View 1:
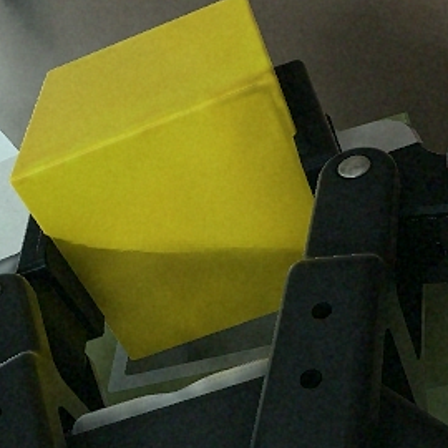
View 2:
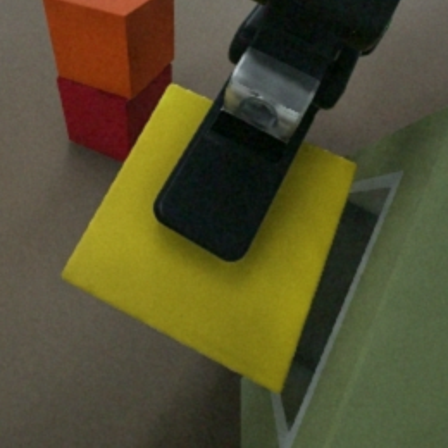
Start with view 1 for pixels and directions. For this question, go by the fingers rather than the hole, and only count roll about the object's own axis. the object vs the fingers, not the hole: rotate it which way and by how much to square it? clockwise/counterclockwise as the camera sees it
clockwise, 2°
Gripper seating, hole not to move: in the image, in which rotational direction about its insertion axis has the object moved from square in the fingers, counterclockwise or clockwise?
Counterclockwise
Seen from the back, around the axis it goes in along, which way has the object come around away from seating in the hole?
Counterclockwise
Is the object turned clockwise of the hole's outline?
No.
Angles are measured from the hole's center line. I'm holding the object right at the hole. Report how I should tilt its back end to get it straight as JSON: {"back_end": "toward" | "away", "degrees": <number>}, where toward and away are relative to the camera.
{"back_end": "toward", "degrees": 3}
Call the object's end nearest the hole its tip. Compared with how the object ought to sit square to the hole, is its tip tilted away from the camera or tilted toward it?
Toward it
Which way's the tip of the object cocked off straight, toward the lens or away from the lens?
Toward
